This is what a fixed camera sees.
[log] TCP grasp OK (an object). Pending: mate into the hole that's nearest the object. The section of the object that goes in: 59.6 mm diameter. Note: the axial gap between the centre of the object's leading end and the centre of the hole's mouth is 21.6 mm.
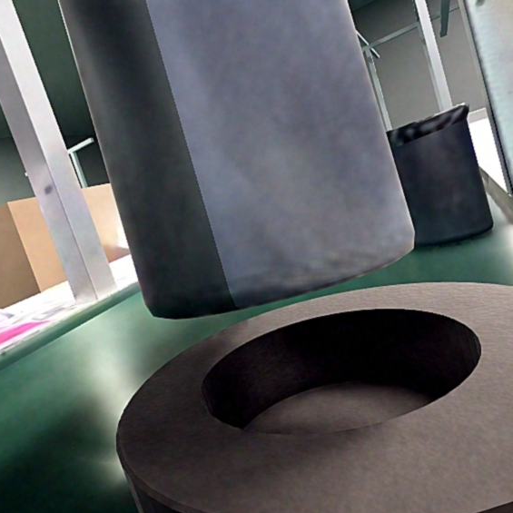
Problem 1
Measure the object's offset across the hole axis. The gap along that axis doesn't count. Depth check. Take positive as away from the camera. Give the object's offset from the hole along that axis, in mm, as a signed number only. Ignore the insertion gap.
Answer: -4
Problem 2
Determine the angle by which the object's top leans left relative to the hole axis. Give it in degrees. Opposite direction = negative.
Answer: -1.2
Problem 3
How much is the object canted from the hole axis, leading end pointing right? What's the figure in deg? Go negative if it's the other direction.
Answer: -1.2
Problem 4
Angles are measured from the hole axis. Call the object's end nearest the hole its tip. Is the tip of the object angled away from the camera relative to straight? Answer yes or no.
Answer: no
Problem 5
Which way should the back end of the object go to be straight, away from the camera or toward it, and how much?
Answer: Toward the camera, 6.7 degrees.
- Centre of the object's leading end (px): (274, 284)
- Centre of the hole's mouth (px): (323, 358)
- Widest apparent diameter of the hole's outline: 284 px
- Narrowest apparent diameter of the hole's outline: 117 px
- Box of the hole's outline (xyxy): [200, 308, 481, 434]
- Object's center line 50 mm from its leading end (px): (214, 76)
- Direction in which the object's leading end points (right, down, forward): [0.28, 0.96, -0.01]
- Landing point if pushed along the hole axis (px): (301, 370)
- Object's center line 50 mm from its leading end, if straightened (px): (206, 70)
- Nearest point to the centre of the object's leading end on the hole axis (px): (297, 274)
